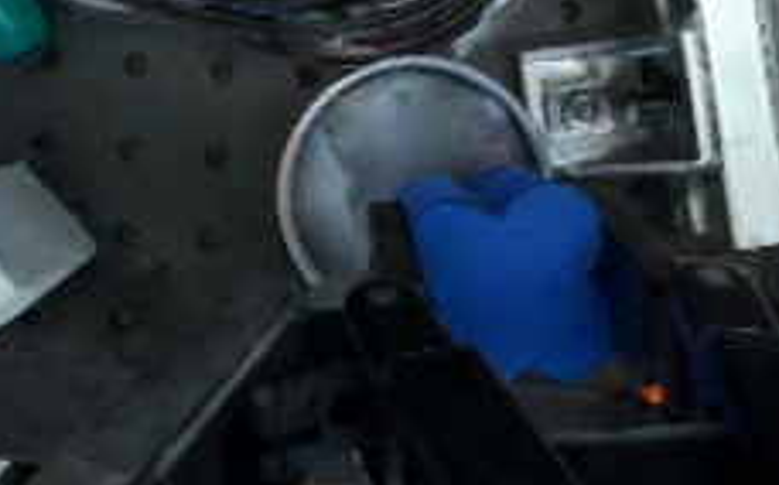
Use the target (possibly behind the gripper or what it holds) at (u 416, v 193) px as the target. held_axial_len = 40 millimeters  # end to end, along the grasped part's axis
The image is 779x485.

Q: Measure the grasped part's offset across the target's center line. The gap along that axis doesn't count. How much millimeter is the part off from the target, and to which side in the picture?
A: 13 mm to the right
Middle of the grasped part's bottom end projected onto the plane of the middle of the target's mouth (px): (469, 246)
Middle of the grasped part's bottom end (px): (473, 250)

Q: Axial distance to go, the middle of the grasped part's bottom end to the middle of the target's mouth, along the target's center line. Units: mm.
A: Unclear from nearly end-on: roughly 0 to 18 mm. A look from the side would settle it.
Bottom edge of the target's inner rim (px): (415, 316)

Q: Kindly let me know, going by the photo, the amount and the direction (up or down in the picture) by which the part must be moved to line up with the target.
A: Up, 12 mm

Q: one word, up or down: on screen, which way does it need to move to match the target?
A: up
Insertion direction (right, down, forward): [-0.02, -0.02, 1.00]
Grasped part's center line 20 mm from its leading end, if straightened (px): (491, 269)
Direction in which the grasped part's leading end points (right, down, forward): [-0.02, -0.01, 1.00]
